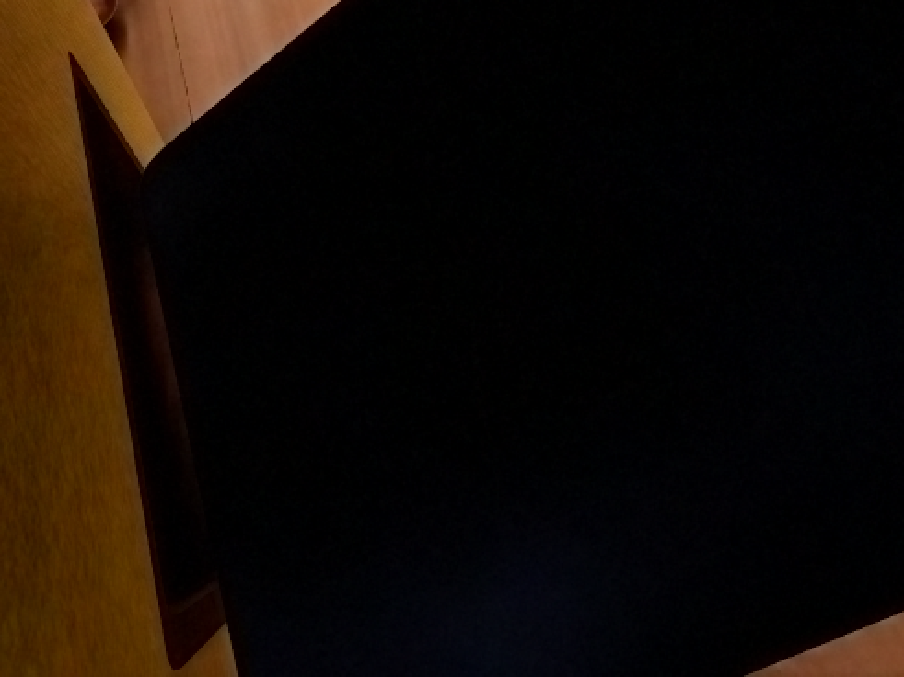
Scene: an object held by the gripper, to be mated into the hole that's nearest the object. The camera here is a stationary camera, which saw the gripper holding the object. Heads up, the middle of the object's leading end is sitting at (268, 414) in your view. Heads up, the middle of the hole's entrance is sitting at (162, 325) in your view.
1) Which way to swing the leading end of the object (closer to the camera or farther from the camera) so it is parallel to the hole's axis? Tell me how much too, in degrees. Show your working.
If it were straight, the object would be seen about 85° from end-on
It's seen about 60° from end-on
Its rear end leans 85 - 60 = 25° closer to the camera, so its leading end points farther from the camera
So: 25° closer

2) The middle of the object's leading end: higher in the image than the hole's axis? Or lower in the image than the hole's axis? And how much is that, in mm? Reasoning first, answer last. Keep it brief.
Leading end at (268, 414), hole at (162, 325)
Gap along the axis ≈ 10.9 mm
Pushed straight in, it lands at (171, 450)
Its miss has a component of 119.7 px down in the image
Scale that way ≈ 8.34 px/mm
Offset = 119.7 / 8.34 = 14.4 mm
So: 14.4 mm lower

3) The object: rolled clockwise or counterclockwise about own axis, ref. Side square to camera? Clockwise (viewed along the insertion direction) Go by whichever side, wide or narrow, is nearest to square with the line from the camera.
Clockwise

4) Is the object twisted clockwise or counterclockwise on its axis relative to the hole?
Clockwise

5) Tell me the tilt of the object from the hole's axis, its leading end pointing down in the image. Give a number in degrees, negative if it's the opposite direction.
12

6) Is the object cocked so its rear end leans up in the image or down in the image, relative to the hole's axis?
Up

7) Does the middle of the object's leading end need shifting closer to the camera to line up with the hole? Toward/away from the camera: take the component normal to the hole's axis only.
No

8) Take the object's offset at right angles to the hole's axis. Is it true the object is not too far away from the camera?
Yes
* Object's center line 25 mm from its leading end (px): (464, 299)
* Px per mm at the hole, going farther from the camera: 1.9
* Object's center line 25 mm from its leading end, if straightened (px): (473, 339)
